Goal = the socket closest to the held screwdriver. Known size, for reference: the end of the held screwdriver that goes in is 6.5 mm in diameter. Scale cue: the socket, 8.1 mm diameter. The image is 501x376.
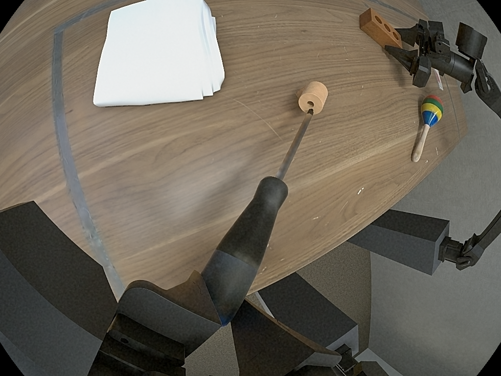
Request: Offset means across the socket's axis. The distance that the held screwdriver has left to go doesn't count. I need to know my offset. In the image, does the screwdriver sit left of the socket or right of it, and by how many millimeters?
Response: Right of it, 4.1 mm

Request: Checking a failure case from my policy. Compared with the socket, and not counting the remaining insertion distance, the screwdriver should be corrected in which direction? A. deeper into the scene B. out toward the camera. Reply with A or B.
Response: B
